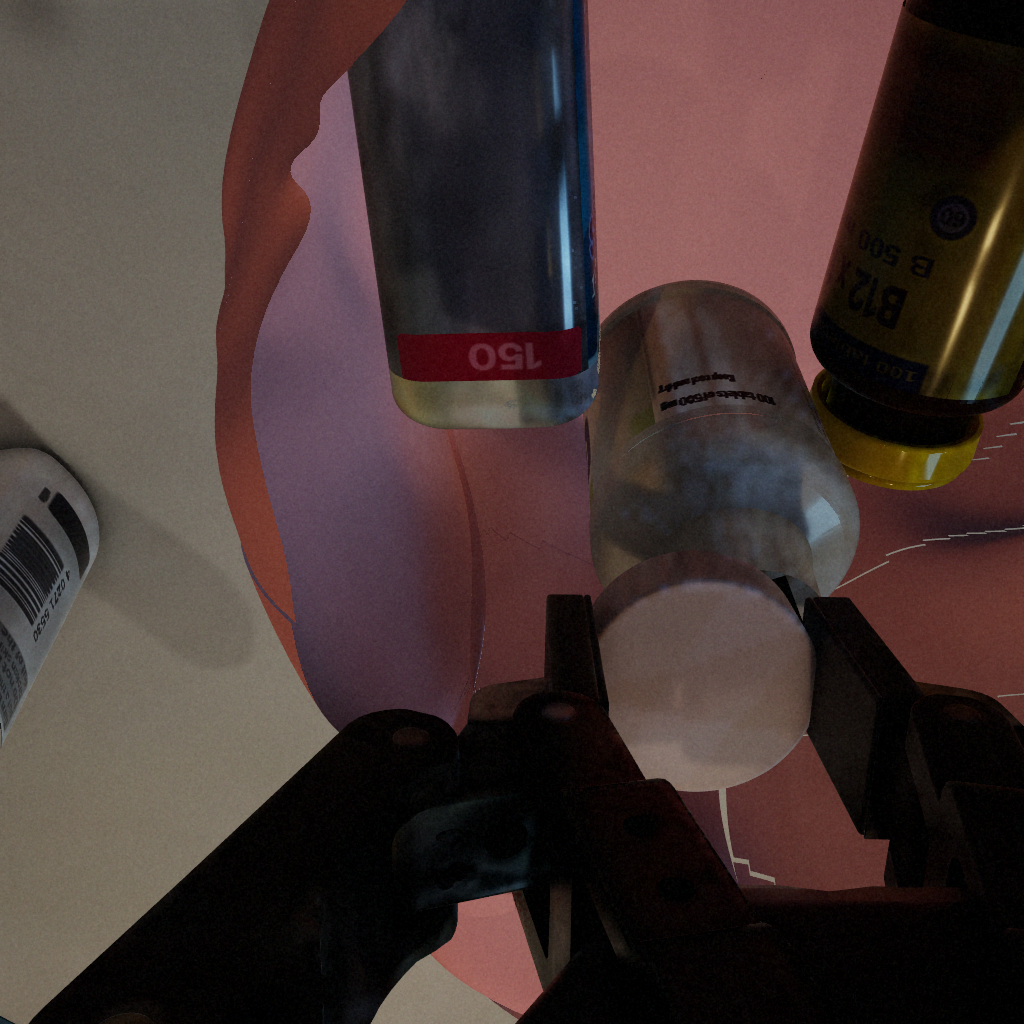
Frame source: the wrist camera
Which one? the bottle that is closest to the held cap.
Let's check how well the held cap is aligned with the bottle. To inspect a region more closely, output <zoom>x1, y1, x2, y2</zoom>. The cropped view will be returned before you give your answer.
<zoom>480, 330, 1020, 870</zoom>
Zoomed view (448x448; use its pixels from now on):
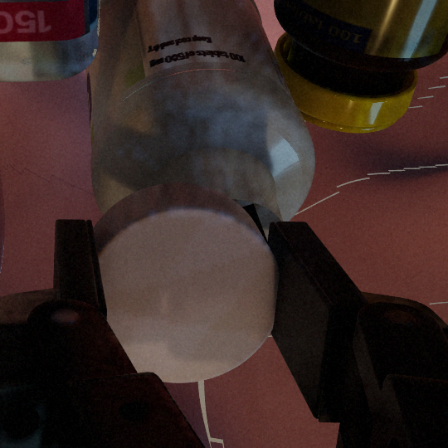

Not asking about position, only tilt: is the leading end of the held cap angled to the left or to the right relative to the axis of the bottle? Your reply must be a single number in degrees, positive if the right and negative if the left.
-4

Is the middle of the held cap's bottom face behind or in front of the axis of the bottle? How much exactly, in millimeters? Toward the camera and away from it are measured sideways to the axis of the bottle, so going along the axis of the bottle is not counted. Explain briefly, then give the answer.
Leading end at (173, 269), bottle at (219, 248)
Gap along the axis ≈ 11.8 mm
Pushed straight on, it lands at (166, 229)
Its miss has a component of 28.0 px toward the viewer
Scale that way ≈ 3.16 px/mm
Offset = 28.0 / 3.16 = 8.9 mm
Answer: in front, 8.9 mm

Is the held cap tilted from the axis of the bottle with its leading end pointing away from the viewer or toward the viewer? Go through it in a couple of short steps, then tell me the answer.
Leading end at (173, 269)
10 mm back along its center line: (180, 291)
If it were straight, that would be at (179, 306)
The difference has a component of 11.5 px toward the viewer
At about 3.33 px/mm, that's 11.5 / 3.33 = 3.5 mm
Its tail end leans asin(3.5 / 10) = 20° that way, so its leading end points away from the viewer
Answer: away
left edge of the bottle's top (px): (151, 260)
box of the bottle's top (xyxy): [150, 199, 288, 294]
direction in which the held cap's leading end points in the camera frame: [0.03, -0.31, 0.95]
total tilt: 21°
